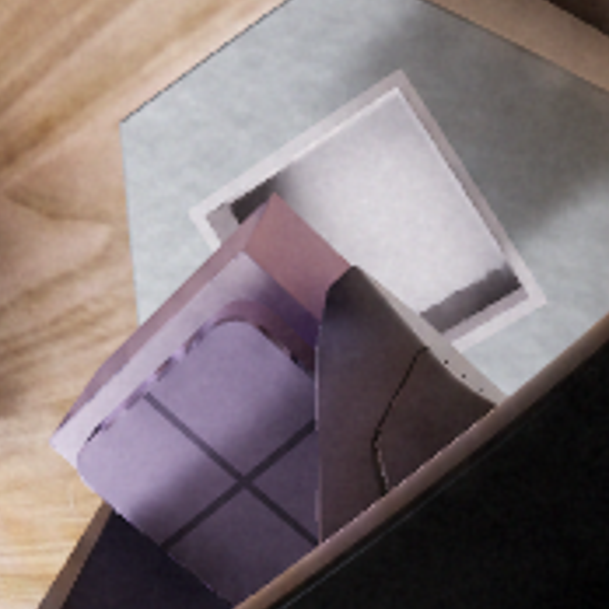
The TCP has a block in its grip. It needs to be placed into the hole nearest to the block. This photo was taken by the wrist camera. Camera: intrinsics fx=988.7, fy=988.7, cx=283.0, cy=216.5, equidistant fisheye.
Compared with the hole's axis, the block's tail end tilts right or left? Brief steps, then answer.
Leading end at (281, 373)
20 mm back along its center line: (252, 462)
If it were straight, that would be at (223, 434)
The difference has a component of 27.1 px right
At about 9.54 px/mm, that's 27.1 / 9.54 = 2.8 mm
Its tail end leans asin(2.8 / 20) = 8° that way, so its leading end points left
=> Right
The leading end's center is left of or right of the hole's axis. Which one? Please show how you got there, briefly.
Leading end at (281, 373), hole at (362, 255)
Gap along the axis ≈ 27.0 mm
Pushed straight in, it lands at (335, 315)
Its miss has a component of 26.2 px left
Scale that way ≈ 6.88 px/mm
Offset = 26.2 / 6.88 = 3.8 mm
=> Left
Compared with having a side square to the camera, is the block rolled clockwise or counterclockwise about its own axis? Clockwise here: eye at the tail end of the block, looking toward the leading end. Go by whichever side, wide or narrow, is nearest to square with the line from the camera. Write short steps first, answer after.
Across its leading end, its midline runs from (182, 282) to (374, 457)
Square to the camera, that would run from (154, 331) to (408, 413)
So it's rolled about 27° clockwise
=> Clockwise
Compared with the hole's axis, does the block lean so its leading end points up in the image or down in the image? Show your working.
Leading end at (281, 373)
20 mm back along its center line: (252, 462)
If it were straight, that would be at (223, 434)
The difference has a component of 25.6 px down in the image
At about 9.13 px/mm, that's 25.6 / 9.13 = 2.8 mm
Its tail end leans asin(2.8 / 20) = 8° that way, so its leading end points up in the image
=> Up
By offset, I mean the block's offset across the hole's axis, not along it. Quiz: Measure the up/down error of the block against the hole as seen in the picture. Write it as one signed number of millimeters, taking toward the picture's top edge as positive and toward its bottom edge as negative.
-9.0 mm
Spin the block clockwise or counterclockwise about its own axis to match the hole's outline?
Clockwise
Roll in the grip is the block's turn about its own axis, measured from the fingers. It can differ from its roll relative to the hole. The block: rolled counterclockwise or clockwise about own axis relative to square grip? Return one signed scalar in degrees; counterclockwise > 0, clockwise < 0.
0
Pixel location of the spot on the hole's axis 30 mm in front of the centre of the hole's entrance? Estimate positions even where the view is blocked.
(305, 308)
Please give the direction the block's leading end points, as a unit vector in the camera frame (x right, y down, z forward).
[0.14, -0.30, 0.94]
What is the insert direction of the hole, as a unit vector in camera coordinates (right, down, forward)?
[0.29, -0.16, 0.94]
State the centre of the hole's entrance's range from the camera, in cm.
13.9 cm
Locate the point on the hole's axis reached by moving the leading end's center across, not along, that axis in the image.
(312, 302)
